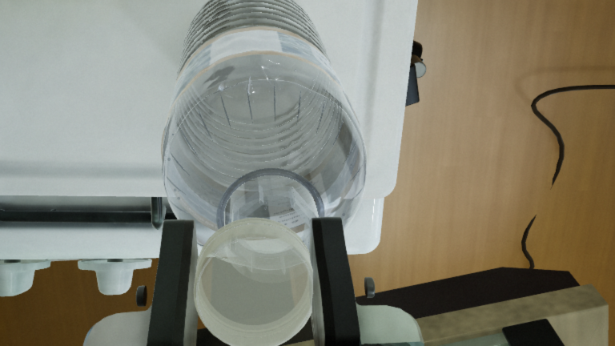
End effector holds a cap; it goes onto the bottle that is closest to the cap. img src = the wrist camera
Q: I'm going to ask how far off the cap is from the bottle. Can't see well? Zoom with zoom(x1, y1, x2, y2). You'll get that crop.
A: zoom(140, 106, 380, 346)
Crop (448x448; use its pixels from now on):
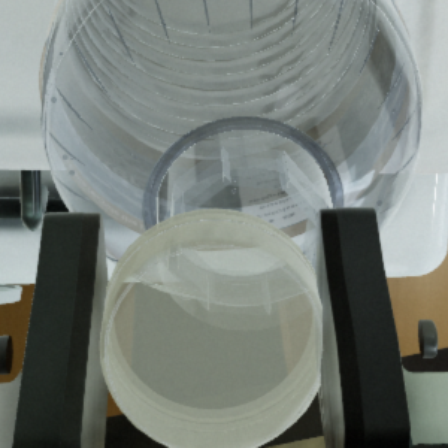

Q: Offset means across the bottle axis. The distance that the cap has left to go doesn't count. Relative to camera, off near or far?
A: Far

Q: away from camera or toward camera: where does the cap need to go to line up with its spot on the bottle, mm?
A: toward camera, 2.0 mm

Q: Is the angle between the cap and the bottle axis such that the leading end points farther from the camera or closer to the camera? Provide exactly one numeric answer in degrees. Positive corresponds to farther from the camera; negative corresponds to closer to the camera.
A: 13

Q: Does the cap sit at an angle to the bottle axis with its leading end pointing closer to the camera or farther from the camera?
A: farther

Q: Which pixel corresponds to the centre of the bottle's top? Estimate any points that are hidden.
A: (248, 247)

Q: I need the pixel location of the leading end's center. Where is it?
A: (213, 315)

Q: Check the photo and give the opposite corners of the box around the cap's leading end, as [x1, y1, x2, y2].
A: [103, 209, 323, 419]

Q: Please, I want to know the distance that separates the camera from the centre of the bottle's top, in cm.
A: 18.2 cm

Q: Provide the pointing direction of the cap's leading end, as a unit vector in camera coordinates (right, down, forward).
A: [-0.08, -0.17, 0.98]

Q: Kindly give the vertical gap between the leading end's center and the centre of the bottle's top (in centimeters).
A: 1.32 cm

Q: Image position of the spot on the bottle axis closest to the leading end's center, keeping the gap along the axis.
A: (254, 298)

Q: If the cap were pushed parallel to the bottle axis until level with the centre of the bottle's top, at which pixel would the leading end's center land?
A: (210, 263)
